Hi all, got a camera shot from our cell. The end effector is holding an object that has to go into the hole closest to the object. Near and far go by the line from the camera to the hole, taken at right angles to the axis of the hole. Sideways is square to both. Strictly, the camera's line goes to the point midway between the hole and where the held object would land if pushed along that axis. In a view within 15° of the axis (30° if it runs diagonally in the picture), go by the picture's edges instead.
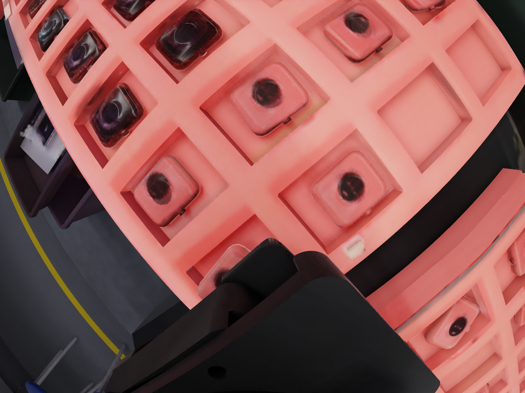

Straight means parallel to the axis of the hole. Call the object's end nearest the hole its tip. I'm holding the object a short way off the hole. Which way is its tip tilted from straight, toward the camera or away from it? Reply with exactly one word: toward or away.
away
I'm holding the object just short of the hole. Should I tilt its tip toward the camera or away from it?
Toward the camera.
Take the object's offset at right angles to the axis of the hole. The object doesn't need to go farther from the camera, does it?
No, it doesn't.
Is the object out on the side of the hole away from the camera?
Yes
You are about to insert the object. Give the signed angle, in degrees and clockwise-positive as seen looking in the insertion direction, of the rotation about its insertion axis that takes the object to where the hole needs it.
+10°
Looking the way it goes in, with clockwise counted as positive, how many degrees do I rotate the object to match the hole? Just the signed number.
+10
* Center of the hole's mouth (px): x=243, y=273
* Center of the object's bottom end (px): x=237, y=282
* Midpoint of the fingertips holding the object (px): x=244, y=288
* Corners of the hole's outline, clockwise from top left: x=184, y=271, x=254, y=213, x=306, y=271, x=234, y=322
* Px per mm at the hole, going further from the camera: 1.4
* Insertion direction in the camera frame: [0.08, -0.13, 0.99]
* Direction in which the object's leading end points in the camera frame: [-0.01, -0.07, 1.00]
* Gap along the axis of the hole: 8.7 mm
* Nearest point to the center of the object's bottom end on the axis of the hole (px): x=241, y=279
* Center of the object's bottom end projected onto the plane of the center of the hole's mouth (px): x=239, y=275
